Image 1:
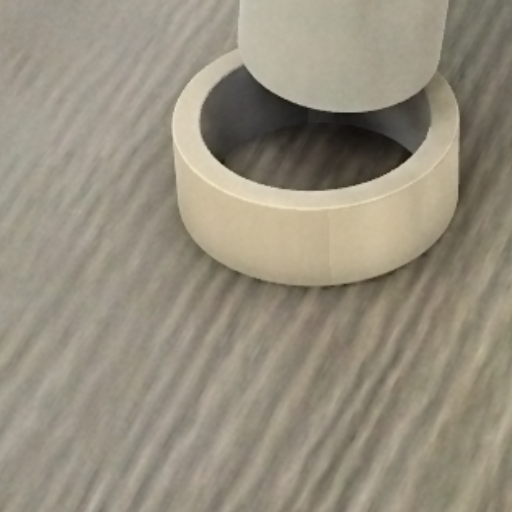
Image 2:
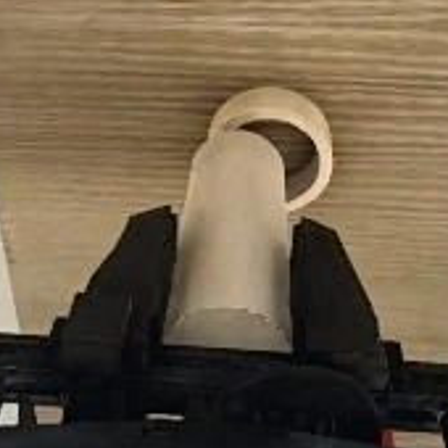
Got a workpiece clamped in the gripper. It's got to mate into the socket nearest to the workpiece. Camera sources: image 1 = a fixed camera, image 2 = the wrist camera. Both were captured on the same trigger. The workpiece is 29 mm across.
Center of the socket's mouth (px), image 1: (314,115)
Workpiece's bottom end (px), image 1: (338,45)
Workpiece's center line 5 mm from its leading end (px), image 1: (341,18)
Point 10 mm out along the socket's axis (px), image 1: (312,58)
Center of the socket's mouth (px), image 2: (268,163)
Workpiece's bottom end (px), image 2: (237,171)
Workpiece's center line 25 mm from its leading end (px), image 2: (235,211)
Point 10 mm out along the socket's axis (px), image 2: (268,181)
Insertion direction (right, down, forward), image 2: [0.06, -0.50, 0.87]
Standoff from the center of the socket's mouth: 5 mm
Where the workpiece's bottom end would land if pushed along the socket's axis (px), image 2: (238,162)
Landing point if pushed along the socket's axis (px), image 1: (339,76)
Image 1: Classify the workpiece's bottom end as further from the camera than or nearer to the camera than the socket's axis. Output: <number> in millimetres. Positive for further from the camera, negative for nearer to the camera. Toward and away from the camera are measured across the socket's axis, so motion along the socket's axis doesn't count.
9
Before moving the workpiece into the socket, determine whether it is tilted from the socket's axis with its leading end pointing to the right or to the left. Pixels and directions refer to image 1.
Left
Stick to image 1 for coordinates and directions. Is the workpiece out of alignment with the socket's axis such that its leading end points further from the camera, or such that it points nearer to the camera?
Further
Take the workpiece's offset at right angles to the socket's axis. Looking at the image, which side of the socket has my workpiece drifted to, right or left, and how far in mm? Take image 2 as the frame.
Left, 10 mm
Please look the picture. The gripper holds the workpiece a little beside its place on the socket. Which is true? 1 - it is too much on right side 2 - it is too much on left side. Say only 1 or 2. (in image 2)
2
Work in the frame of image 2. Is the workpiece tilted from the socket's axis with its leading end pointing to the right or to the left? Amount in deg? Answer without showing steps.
1 degree left
